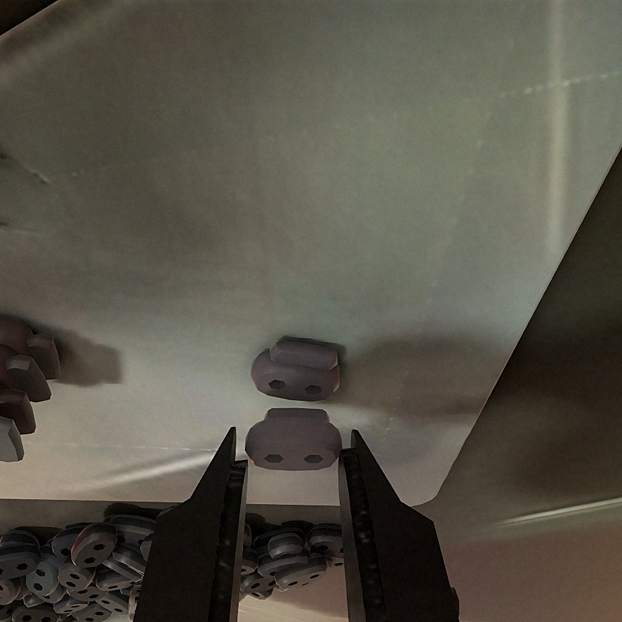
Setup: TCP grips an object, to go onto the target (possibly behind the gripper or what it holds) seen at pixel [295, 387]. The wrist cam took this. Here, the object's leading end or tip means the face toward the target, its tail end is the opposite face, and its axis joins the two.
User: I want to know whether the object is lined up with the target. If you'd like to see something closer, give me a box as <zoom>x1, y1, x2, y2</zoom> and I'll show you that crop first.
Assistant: <zoom>220, 350, 360, 490</zoom>
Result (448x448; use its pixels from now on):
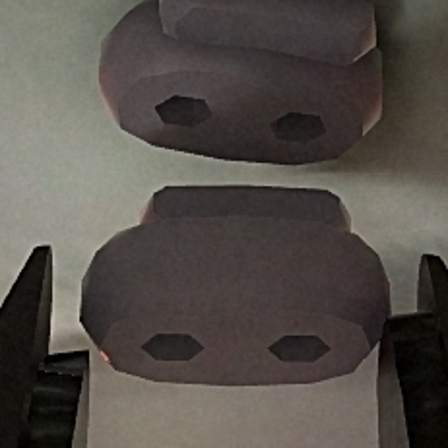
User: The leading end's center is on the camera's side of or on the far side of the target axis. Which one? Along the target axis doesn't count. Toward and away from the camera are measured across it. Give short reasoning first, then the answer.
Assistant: Leading end at (236,258), target at (241,119)
Gap along the axis ≈ 10.8 mm
Pushed straight on, it lands at (238,133)
Its miss has a component of 14.1 px away from the camera
Scale that way ≈ 7.07 px/mm
Offset = 14.1 / 7.07 = 2.0 mm
Final answer: far side
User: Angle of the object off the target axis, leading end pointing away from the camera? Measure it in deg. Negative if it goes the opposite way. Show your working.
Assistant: Leading end at (236,258)
10 mm back along its center line: (235,384)
If it were straight, that would be at (234,385)
The difference has a component of 1.0 px towards the camera
At about 6.27 px/mm, that's 1.0 / 6.27 = 0.2 mm
Its tail end leans asin(0.2 / 10) = 1° that way, so its leading end points away from the camera
Final answer: 1
